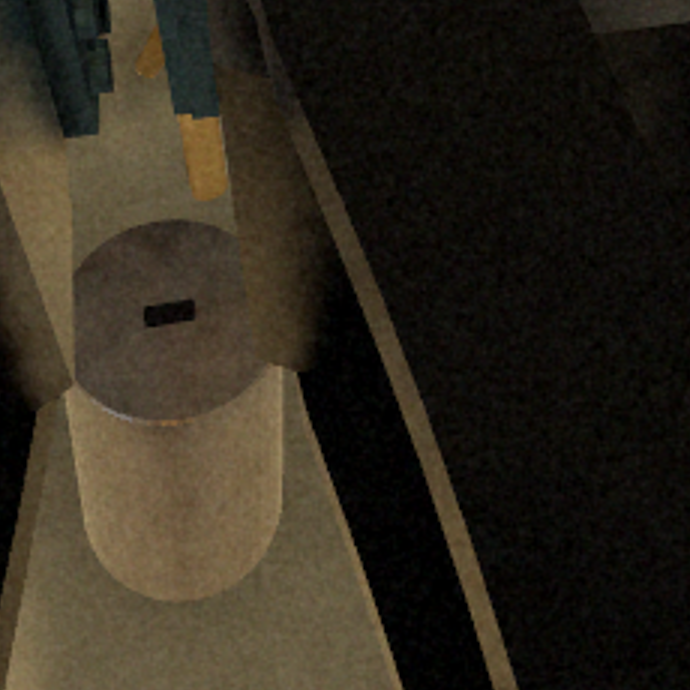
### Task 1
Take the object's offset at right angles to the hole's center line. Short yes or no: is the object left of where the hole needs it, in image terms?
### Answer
No

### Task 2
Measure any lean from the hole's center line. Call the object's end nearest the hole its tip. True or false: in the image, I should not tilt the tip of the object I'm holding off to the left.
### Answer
False

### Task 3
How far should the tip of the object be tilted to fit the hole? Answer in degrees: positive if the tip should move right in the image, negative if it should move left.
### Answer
-4°

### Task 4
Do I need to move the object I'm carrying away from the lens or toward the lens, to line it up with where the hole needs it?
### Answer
I need to move it toward the lens.

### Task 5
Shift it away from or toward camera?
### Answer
Toward

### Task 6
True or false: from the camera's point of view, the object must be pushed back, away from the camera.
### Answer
False
